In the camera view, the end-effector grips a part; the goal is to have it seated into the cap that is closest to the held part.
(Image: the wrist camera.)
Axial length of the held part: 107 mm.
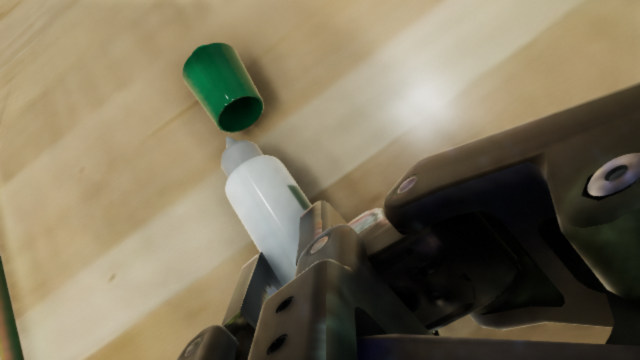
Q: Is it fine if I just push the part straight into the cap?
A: Not yet. Shift the part 7 mm to the right. Then push it straight in.
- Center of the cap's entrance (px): (240, 114)
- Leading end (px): (227, 137)
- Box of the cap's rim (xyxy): [218, 96, 261, 131]
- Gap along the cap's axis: 5 mm
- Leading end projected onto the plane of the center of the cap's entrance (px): (221, 126)
